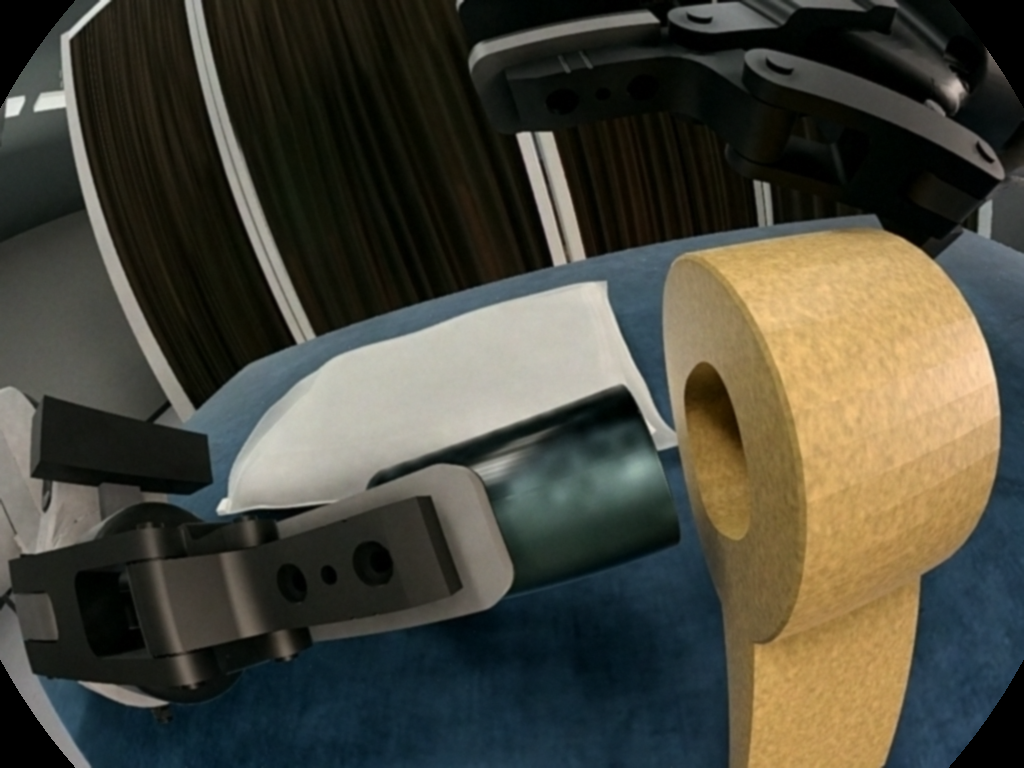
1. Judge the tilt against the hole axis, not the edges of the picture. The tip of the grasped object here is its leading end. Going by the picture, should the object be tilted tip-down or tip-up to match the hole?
tip-down
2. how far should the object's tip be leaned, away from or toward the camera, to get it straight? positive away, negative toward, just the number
-2°
